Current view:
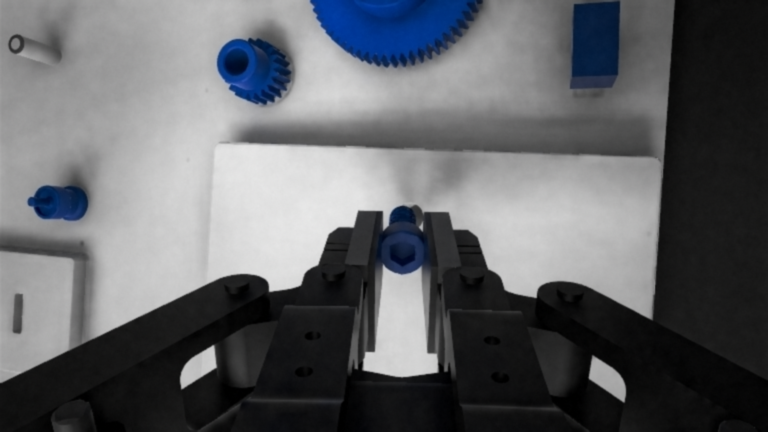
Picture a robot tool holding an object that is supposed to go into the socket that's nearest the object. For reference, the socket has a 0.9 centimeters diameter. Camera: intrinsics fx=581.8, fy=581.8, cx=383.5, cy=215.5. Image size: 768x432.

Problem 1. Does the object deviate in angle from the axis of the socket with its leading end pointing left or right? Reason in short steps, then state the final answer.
Leading end at (402, 217)
20 mm back along its center line: (402, 241)
If it were straight, that would be at (385, 217)
The difference has a component of 15.7 px right
At about 3.44 px/mm, that's 15.7 / 3.44 = 4.6 mm
Its tail end leans asin(4.6 / 20) = 13° that way, so its leading end points left
Answer: left
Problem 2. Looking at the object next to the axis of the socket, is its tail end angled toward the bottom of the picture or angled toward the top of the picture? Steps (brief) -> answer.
Leading end at (402, 217)
20 mm back along its center line: (402, 241)
If it were straight, that would be at (385, 217)
The difference has a component of 24.8 px toward the bottom of the picture
At about 3.56 px/mm, that's 24.8 / 3.56 = 7.0 mm
Its tail end leans asin(7.0 / 20) = 20° that way, so its leading end points toward the top of the picture
Answer: down
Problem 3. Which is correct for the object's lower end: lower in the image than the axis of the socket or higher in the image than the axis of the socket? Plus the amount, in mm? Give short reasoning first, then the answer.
Leading end at (402, 217), socket at (409, 216)
Gap along the axis ≈ 9.7 mm
Pushed straight in, it lands at (409, 217)
Its miss has a component of 1.0 px toward the bottom of the picture
Scale that way ≈ 3.03 px/mm
Offset = 1.0 / 3.03 = 0.3 mm
Answer: lower, 0.3 mm
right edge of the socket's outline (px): (423, 216)
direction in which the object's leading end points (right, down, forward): [0.03, -0.34, 0.94]
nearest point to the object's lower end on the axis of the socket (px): (402, 216)
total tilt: 25°
